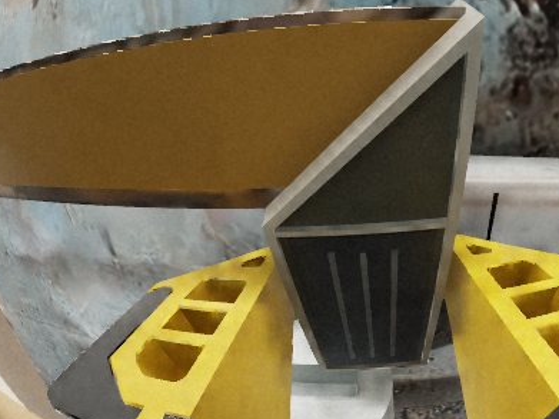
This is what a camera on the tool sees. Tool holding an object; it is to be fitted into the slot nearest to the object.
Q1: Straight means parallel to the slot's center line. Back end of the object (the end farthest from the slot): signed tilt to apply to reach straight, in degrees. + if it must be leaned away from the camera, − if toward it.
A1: 8°
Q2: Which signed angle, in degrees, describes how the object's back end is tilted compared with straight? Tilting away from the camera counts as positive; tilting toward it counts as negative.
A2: -8°
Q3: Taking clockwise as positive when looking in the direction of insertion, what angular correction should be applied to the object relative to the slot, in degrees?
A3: 2°
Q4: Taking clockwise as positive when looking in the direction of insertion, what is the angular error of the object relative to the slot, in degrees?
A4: -2°
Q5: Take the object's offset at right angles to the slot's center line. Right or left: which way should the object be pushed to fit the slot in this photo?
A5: It should be pushed to the left.
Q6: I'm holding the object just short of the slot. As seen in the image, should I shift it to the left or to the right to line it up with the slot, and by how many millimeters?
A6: To the left, 29 mm
